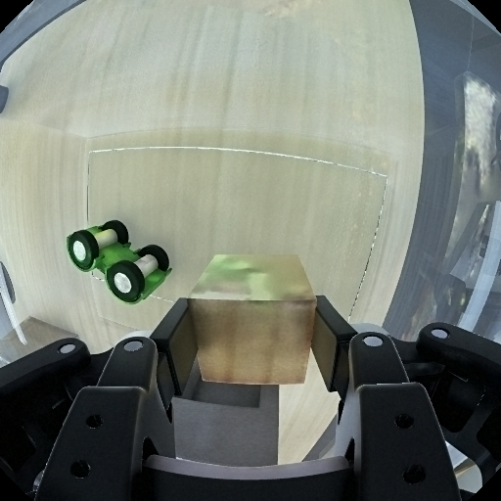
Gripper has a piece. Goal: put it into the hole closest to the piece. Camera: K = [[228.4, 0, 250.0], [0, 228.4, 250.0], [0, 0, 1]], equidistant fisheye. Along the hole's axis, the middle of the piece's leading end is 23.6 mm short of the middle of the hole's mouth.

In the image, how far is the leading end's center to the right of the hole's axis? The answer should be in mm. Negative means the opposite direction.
19.8
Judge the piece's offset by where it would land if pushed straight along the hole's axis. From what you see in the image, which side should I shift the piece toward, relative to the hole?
The left
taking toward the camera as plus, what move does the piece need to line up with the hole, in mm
-7.1 mm
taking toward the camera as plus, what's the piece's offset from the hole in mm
+7.1 mm
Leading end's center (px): (255, 349)
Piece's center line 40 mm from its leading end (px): (254, 284)
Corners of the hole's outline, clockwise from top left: (197, 342), (264, 347), (259, 407), (172, 396)
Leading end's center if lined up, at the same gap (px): (219, 343)
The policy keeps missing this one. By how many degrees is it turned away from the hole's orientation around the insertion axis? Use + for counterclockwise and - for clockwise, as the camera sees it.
2°
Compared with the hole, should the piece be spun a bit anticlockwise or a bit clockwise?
clockwise
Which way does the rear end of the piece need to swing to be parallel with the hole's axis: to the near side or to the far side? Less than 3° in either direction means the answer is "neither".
neither
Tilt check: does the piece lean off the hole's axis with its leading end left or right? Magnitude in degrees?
0°
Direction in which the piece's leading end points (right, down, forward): [0.02, 0.96, 0.29]
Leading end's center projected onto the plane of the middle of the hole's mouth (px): (255, 377)
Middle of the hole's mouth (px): (222, 371)
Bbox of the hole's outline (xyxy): [172, 342, 264, 407]
